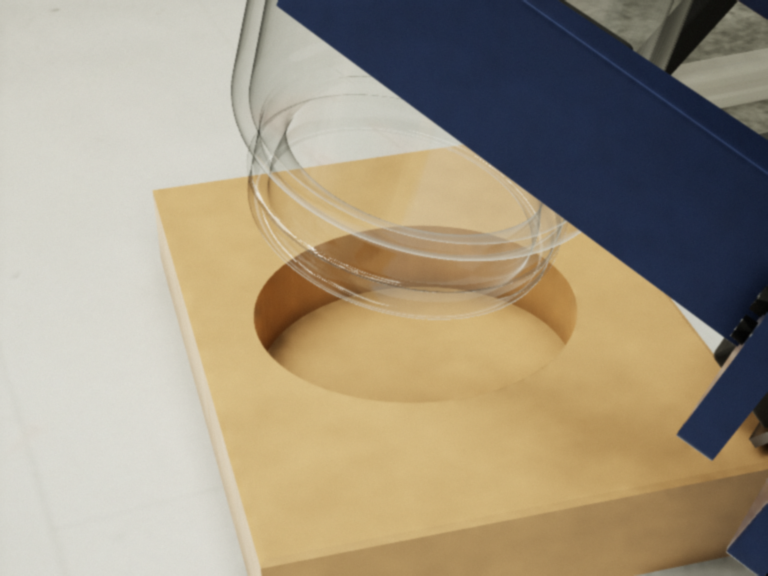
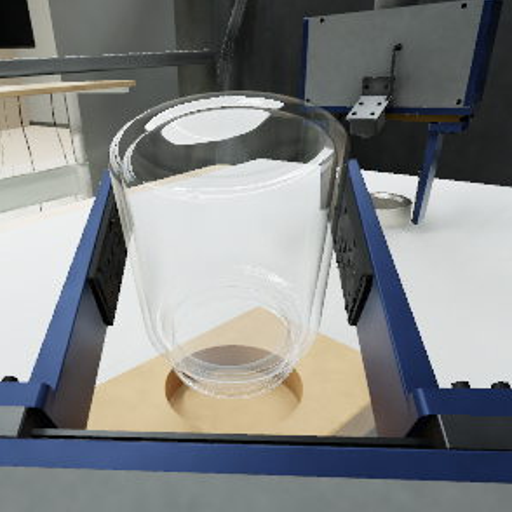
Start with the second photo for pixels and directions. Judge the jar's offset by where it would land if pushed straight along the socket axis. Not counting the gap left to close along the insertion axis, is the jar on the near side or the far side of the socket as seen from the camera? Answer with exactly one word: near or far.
far

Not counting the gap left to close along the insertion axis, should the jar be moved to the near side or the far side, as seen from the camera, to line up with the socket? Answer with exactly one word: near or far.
near

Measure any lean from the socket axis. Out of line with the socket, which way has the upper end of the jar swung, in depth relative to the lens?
Toward the lens

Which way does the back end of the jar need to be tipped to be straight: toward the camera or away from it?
The back end needs to be tipped away from the camera.
